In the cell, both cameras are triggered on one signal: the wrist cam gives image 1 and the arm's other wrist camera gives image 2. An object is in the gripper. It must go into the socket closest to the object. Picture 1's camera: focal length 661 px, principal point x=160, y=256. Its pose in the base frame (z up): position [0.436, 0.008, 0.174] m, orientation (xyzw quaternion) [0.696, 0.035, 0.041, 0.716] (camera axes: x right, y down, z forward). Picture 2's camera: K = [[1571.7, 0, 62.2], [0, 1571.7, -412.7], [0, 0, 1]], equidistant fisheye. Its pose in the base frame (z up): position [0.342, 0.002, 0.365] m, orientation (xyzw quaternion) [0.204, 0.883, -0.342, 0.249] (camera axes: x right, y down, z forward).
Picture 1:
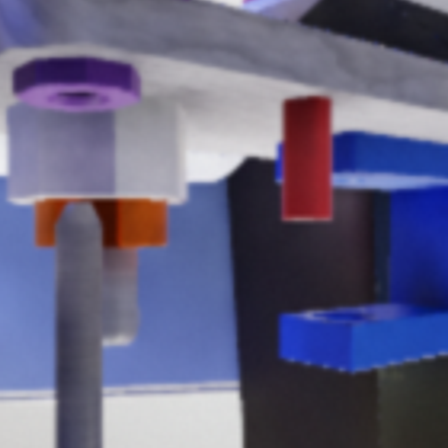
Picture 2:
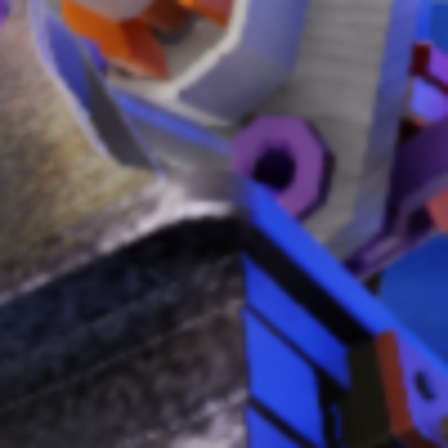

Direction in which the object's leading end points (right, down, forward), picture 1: [0.00, -1.00, 0.00]
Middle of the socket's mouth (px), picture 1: x=78, y=99
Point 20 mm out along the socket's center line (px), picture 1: x=79, y=231
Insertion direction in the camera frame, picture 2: [0.58, 0.50, 0.64]
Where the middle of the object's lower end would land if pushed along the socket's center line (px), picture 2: x=274, y=181
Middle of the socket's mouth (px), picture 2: x=270, y=170
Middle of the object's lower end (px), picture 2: x=222, y=158
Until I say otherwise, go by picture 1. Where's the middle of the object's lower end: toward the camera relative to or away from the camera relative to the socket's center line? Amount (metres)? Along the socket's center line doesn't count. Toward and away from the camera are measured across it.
0.002 m toward
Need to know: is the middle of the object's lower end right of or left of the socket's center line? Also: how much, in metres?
0.000 m
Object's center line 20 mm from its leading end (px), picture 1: x=78, y=336
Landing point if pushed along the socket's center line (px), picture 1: x=77, y=96
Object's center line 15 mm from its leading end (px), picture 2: x=170, y=136
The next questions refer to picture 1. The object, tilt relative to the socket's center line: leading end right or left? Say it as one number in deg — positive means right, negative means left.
1
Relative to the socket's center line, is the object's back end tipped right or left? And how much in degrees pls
1 deg left
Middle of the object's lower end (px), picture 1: x=78, y=203
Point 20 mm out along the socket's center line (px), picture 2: x=204, y=140
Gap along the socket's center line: 0.016 m
